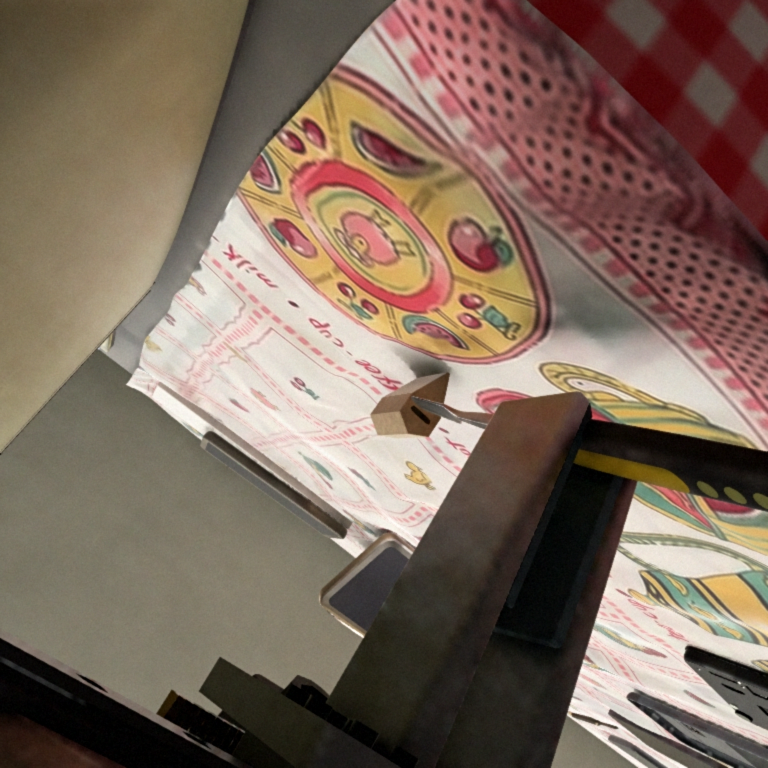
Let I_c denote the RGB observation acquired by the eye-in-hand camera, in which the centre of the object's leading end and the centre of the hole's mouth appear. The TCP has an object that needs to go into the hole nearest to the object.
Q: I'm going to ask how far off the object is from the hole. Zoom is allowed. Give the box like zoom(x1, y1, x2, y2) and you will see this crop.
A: zoom(360, 350, 480, 470)
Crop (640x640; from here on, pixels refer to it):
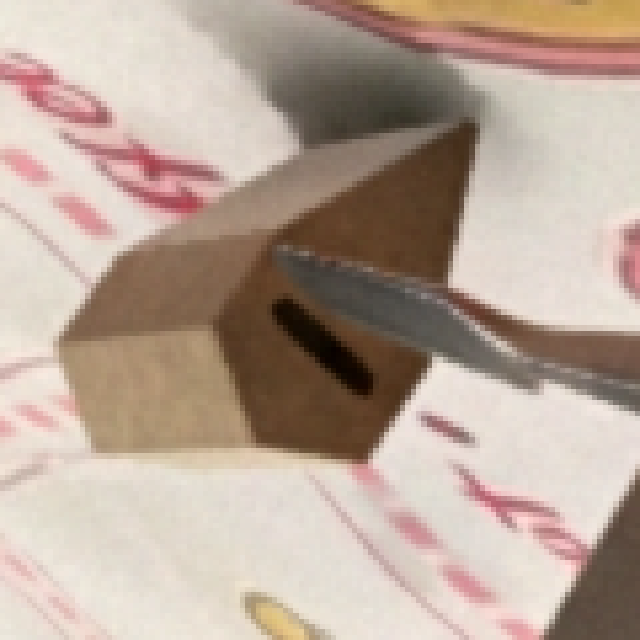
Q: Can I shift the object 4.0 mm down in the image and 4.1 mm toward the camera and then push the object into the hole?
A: Not yet. That move goes the wrong way. Tilt the object's back end 9° up in the image, pivoting on its leading end. Move the object 4.0 mm down in the image and 4.1 mm away from the camera. Then guide it straight in.
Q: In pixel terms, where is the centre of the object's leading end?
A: (296, 282)
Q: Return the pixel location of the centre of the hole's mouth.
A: (323, 346)
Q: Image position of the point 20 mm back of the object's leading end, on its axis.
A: (474, 319)
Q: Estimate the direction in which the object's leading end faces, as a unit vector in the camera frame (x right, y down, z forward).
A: [-0.43, -0.07, 0.90]
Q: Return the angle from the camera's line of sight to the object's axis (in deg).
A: 29
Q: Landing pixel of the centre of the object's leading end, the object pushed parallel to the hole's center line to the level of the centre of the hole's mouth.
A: (256, 287)
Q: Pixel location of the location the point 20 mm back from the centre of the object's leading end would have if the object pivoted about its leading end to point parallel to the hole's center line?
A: (474, 258)
